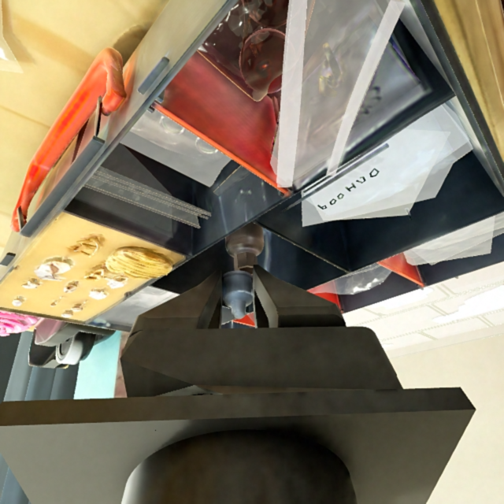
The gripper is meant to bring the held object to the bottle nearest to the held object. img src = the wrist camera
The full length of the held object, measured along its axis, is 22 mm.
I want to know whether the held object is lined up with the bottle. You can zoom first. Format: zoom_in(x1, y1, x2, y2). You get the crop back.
zoom_in(190, 240, 300, 350)
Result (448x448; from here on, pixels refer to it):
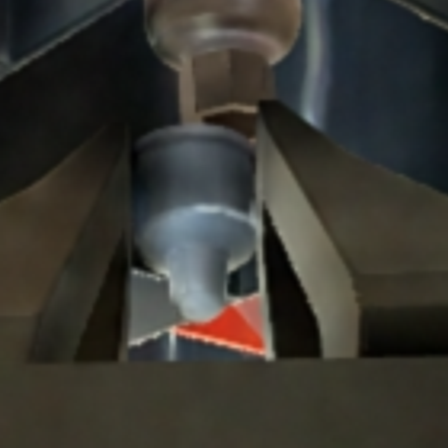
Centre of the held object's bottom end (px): (190, 160)
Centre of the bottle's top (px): (230, 126)
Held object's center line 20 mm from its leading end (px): (198, 299)
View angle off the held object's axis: 55°
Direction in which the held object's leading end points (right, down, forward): [-0.07, -0.77, 0.63]
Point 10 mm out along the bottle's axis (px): (235, 196)
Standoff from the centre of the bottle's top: 5.8 mm
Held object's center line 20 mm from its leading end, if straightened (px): (199, 311)
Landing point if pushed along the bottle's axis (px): (188, 119)
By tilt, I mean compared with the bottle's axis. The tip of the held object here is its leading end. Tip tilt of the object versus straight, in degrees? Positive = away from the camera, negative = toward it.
+10°
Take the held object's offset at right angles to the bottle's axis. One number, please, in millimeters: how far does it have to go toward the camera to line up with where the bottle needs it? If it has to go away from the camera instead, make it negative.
-2.9 mm
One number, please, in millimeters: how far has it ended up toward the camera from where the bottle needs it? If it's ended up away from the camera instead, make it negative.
+2.9 mm
